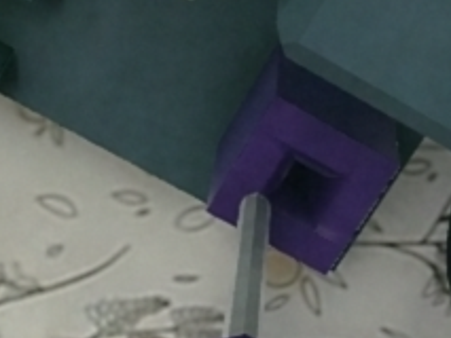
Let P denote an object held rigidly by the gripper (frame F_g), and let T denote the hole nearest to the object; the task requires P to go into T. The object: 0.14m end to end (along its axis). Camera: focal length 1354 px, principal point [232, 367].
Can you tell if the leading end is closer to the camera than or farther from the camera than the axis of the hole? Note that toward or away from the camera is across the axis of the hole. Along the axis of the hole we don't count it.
farther

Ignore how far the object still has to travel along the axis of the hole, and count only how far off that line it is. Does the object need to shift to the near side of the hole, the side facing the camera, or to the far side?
near

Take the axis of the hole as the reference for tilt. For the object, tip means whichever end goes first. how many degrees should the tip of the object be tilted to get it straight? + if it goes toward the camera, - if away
+7.3°

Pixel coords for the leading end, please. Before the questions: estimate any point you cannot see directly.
[255, 204]

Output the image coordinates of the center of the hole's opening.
[301, 189]

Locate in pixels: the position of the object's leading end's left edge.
[242, 203]

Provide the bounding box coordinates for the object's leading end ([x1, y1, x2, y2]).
[242, 191, 269, 217]

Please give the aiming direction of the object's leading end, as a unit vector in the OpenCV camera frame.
[0.04, -0.39, 0.92]

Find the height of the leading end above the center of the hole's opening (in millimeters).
5.0 mm

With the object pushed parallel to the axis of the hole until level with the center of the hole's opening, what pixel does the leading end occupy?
[256, 193]

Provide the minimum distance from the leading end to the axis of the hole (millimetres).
8.3 mm
